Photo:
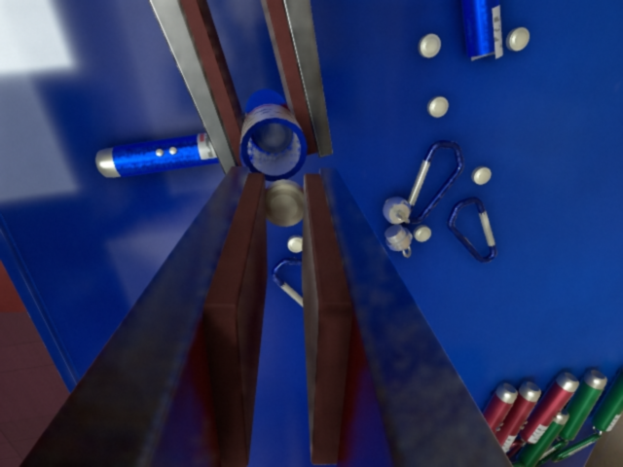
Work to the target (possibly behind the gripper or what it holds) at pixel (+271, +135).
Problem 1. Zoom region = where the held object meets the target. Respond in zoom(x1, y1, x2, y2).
zoom(180, 80, 340, 240)
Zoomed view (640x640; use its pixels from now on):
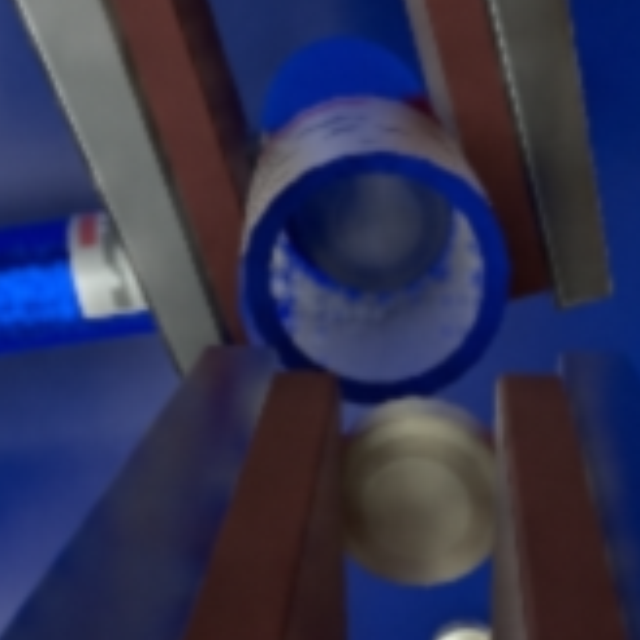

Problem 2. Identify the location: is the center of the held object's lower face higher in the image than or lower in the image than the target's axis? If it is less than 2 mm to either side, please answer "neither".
Lower

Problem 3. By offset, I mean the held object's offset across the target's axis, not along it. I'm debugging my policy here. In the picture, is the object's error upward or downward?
Downward

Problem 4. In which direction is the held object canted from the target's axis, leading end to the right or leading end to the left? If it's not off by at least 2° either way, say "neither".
Right

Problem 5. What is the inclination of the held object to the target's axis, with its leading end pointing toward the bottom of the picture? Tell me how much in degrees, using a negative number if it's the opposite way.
1

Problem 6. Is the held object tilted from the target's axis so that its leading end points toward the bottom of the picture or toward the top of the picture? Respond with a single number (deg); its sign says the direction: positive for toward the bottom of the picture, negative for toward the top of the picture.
1
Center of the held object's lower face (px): (419, 481)
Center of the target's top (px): (365, 221)
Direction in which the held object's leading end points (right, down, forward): [-0.04, -0.44, 0.90]
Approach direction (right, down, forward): [-0.12, -0.44, 0.89]

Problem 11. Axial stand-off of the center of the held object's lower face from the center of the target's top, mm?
Hard to tell when looking along the axis: probably 15 to 26 mm. A look from the side would help.
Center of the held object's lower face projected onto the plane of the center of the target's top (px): (404, 378)
